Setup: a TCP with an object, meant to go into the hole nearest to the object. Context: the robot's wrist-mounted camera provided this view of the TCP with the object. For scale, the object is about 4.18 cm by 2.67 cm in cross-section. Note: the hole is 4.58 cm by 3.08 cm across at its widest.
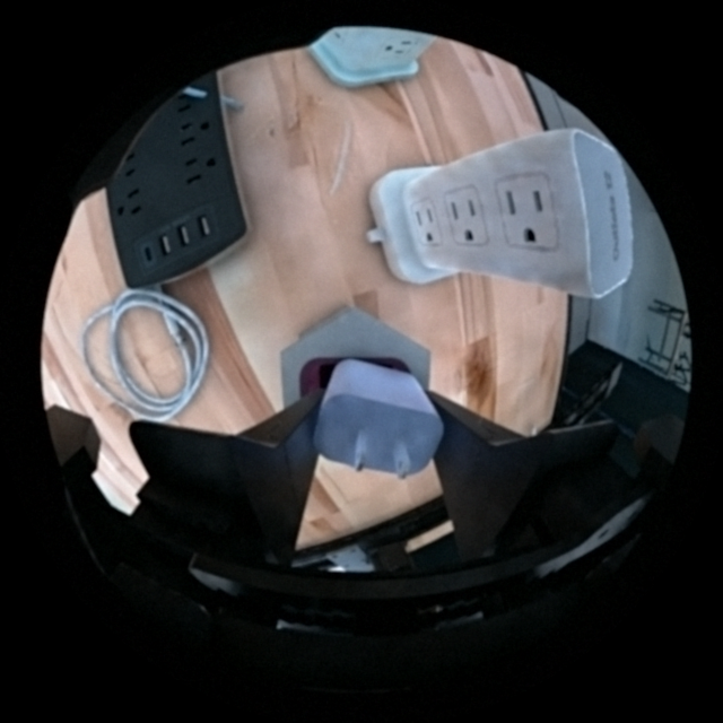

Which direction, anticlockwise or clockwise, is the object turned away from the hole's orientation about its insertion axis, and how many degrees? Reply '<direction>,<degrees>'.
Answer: clockwise,15

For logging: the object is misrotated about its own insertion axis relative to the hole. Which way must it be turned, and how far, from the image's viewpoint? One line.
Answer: counterclockwise 15 degrees

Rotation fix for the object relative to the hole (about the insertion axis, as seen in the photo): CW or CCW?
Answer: CCW

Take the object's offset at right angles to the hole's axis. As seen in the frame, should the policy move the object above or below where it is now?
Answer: Below

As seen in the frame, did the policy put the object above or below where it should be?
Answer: Above

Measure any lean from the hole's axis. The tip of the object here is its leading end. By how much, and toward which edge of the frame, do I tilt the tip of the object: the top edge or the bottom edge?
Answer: 7° toward the bottom edge

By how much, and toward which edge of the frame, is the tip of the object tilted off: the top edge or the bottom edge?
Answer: 7° toward the top edge

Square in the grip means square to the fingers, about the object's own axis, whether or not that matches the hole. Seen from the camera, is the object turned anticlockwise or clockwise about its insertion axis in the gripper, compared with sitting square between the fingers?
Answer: Clockwise

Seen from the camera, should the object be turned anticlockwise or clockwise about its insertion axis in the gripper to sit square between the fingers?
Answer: Anticlockwise

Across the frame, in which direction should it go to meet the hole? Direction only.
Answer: left
